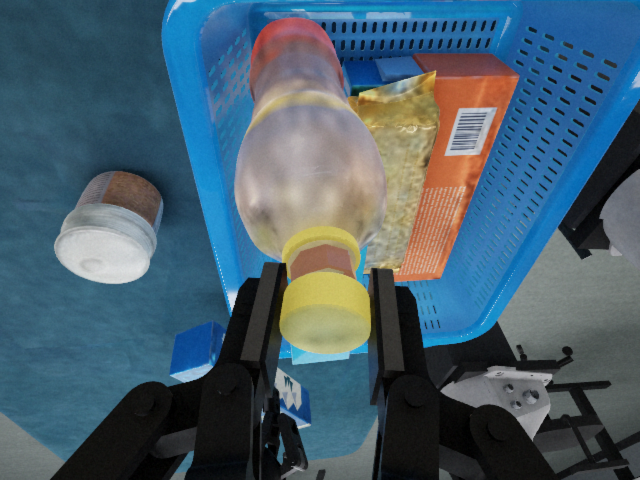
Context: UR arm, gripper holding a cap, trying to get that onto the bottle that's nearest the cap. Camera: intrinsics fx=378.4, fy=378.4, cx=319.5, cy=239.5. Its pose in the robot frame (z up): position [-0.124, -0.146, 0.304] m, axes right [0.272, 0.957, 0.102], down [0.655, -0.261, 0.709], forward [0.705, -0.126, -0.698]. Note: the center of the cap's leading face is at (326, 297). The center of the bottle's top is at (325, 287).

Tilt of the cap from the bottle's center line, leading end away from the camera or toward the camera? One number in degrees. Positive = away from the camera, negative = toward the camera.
1

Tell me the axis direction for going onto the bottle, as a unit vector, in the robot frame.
[0.00, 0.00, -1.00]

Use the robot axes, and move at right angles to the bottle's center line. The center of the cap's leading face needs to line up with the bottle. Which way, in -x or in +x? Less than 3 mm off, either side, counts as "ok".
ok

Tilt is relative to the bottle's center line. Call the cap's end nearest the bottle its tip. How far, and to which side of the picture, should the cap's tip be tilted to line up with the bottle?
8° to the left

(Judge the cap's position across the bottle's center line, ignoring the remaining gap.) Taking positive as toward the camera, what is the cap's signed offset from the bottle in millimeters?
+2 mm

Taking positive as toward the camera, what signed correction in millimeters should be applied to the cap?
-2 mm

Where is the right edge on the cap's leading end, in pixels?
(369, 296)

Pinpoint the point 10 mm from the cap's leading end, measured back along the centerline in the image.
(325, 322)

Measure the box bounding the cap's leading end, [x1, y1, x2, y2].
[284, 269, 369, 321]

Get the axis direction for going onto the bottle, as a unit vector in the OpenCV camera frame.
[-0.10, -0.71, 0.70]

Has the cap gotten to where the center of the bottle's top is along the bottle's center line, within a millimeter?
no

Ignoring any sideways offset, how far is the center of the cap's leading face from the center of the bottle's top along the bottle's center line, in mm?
6 mm

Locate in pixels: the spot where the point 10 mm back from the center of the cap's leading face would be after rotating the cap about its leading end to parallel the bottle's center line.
(329, 322)

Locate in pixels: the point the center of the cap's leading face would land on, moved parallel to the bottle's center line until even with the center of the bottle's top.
(324, 283)

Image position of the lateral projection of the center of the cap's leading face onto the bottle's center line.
(327, 301)
